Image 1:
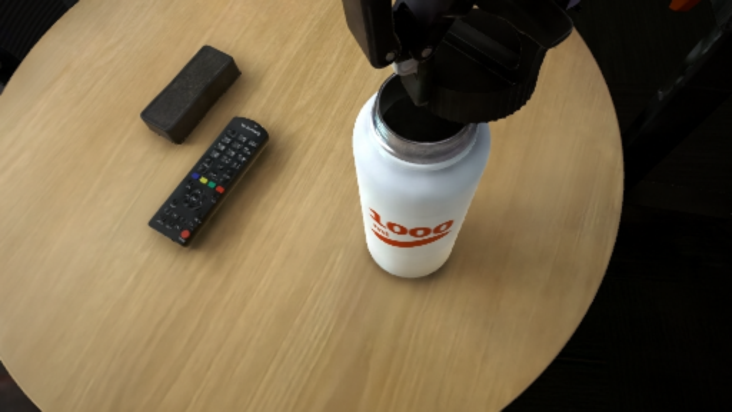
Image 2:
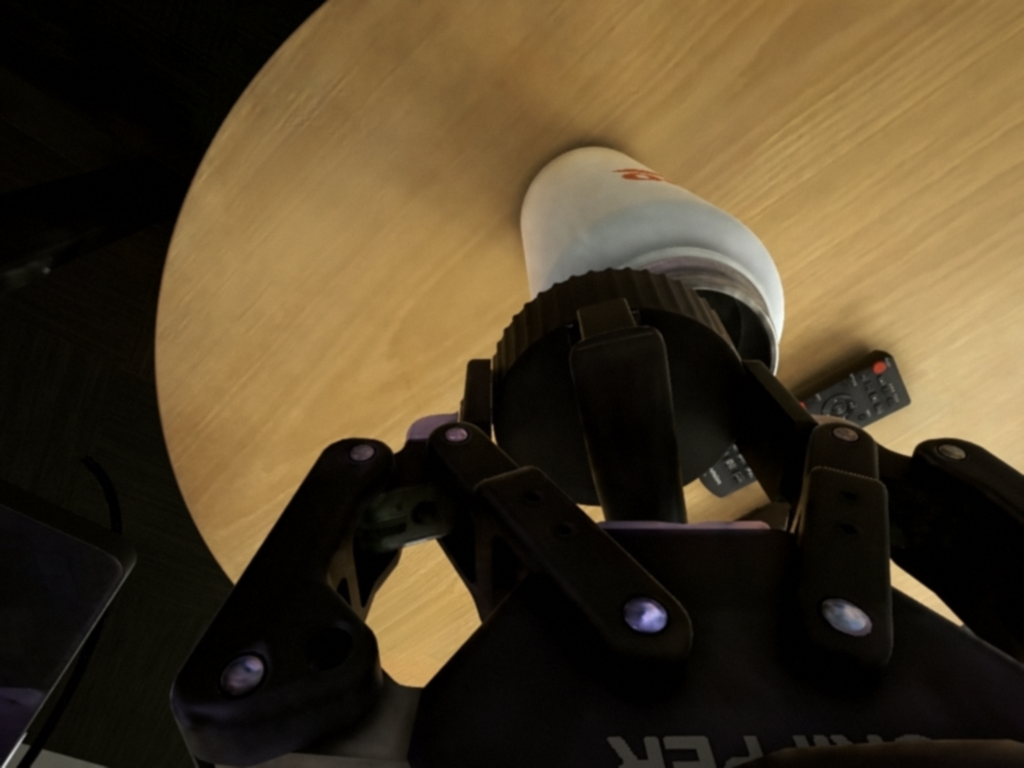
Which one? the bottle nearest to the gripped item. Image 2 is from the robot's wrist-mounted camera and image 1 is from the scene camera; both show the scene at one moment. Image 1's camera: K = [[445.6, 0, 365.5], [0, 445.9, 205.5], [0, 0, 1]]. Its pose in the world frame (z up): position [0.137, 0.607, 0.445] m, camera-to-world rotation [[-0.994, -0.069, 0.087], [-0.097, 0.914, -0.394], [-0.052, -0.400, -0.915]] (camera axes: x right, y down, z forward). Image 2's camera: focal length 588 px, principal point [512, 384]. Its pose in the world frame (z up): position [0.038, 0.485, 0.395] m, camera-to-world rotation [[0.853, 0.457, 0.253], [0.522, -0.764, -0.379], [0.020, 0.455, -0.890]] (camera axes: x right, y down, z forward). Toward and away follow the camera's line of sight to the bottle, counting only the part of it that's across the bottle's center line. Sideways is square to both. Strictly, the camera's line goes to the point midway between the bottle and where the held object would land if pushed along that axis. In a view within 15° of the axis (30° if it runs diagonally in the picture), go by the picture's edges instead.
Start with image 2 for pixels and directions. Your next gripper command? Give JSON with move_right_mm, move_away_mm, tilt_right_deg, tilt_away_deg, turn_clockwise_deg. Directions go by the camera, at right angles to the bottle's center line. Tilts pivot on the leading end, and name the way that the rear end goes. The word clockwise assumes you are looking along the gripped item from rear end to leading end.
{"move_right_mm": 21.3, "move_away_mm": 17.0, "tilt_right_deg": 5, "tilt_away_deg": -8, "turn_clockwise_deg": 0}
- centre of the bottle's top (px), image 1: [425, 102]
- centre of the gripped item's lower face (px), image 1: [472, 78]
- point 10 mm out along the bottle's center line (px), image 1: [426, 91]
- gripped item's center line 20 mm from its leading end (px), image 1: [475, 49]
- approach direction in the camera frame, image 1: [0.05, 0.40, 0.92]
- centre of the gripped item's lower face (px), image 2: [607, 374]
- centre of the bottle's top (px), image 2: [686, 371]
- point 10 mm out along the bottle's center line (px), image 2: [696, 385]
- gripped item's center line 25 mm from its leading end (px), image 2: [622, 430]
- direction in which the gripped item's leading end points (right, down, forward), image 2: [-0.02, -0.59, 0.80]
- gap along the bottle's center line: 10.4 mm
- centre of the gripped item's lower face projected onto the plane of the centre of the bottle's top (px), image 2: [602, 359]
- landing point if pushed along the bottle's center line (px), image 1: [469, 90]

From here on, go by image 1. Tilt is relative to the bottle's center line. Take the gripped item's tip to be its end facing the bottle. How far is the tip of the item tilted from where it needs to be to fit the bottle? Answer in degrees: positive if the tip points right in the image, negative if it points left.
+6°

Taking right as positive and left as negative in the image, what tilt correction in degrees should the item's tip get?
-6°
